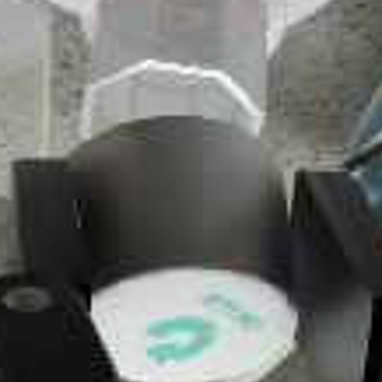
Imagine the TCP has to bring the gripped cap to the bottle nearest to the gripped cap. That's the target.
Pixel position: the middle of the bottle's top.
(169, 123)
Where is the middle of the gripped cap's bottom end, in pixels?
(165, 189)
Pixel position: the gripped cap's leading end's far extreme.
(159, 255)
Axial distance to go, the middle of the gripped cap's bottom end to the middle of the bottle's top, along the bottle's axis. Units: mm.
12 mm
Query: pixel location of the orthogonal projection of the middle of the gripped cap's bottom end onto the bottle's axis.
(163, 187)
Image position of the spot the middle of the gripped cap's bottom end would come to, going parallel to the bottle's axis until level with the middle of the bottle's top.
(171, 125)
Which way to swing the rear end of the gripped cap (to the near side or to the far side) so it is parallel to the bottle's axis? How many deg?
Far side, 1 degree
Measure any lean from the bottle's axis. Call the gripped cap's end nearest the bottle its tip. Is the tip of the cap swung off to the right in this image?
No.
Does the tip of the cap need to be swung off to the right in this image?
Yes.
